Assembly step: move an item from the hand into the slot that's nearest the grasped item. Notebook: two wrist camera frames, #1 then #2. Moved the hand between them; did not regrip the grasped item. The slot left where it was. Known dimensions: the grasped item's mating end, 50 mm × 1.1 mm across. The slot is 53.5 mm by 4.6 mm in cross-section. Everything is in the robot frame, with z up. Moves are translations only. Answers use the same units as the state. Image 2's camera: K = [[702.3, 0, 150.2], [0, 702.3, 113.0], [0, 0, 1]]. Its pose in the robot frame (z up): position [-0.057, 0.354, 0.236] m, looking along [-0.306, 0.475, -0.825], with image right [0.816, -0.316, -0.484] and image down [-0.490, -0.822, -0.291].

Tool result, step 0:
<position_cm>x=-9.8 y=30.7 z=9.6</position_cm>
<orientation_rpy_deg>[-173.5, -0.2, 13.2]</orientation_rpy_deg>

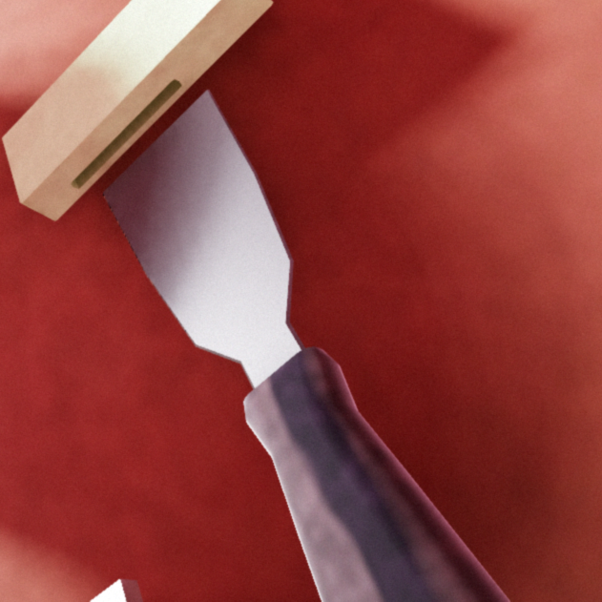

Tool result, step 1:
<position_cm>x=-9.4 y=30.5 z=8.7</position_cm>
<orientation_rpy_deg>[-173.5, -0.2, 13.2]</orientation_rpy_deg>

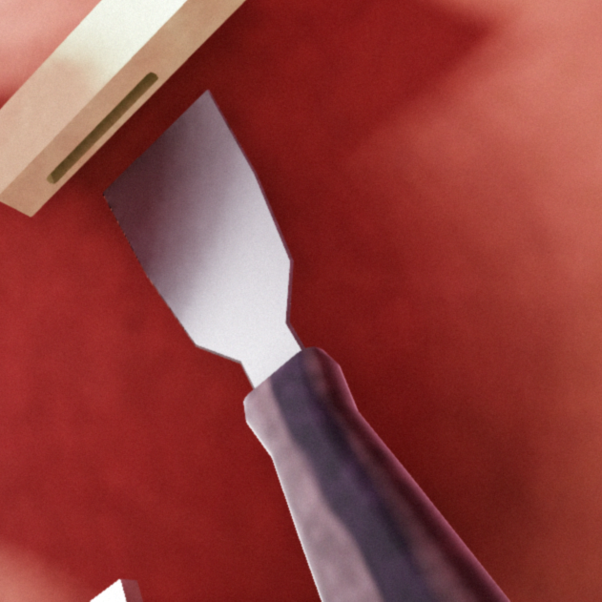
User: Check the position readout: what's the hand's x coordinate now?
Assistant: -9.4 cm
